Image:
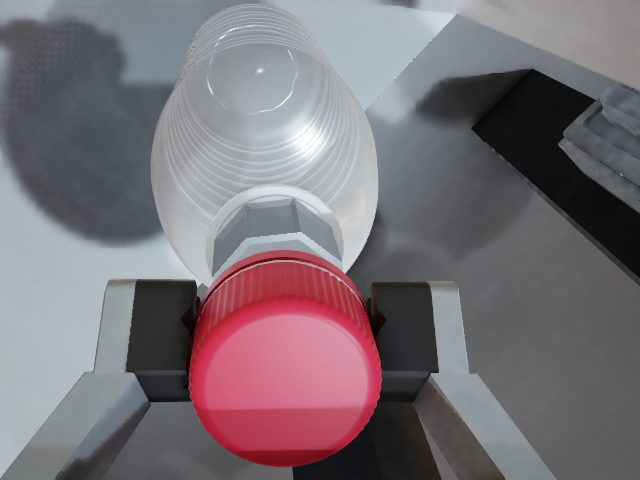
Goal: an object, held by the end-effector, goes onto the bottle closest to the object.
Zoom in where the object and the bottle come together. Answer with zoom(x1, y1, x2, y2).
zoom(140, 170, 430, 460)
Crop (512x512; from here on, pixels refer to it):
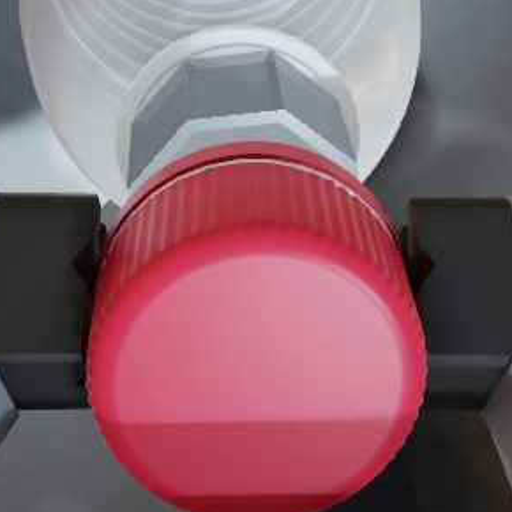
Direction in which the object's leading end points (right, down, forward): [-0.08, -0.31, 0.95]
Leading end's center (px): (251, 283)
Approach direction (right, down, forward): [-0.10, -0.40, 0.91]
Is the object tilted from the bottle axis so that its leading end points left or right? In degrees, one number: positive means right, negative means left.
1.0
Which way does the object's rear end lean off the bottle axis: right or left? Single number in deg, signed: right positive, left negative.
-1.0
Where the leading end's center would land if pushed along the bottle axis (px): (248, 254)
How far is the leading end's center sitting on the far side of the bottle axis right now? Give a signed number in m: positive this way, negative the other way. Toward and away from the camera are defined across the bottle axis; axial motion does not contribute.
0.0043
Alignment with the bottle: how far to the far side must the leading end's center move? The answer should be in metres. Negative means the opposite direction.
-0.0043
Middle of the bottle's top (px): (247, 218)
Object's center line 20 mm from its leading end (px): (258, 379)
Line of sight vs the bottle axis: 28.2 degrees
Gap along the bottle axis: 0.0061 m
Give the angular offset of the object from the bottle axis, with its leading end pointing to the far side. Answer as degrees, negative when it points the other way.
5.8
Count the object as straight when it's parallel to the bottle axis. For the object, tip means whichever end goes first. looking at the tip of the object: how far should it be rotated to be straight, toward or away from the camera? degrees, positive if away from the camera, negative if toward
-5.8°
